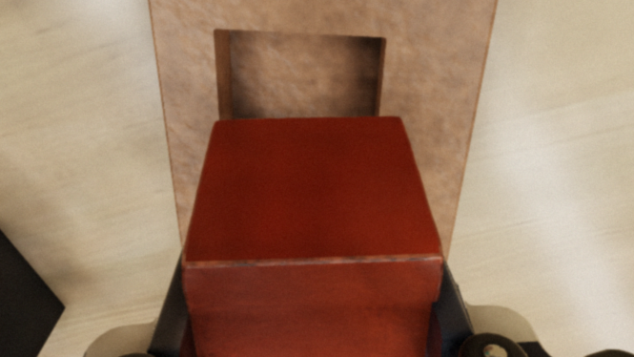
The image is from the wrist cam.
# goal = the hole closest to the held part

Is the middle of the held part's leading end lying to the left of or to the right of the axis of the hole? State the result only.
right
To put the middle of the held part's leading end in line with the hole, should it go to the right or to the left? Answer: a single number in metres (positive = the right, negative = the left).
-0.0072
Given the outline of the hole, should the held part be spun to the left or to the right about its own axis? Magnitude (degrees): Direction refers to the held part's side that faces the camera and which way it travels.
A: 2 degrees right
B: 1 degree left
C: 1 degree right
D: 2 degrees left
A
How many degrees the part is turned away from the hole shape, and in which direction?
2° counterclockwise
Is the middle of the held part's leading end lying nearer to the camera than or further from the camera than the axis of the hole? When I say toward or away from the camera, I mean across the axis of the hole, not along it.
further
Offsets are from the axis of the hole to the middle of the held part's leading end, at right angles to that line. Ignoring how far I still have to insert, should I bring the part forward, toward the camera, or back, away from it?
I should bring it forward.
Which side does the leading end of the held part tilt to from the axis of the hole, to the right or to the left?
left
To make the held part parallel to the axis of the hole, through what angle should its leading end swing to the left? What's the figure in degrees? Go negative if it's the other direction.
-6
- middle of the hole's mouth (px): (298, 107)
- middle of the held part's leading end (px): (309, 189)
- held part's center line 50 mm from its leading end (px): (312, 343)
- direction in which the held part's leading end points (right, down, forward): [-0.06, -0.50, 0.87]
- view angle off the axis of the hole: 31 degrees
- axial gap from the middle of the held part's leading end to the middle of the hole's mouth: 0.0246 m
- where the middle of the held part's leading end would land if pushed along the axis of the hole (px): (315, 141)
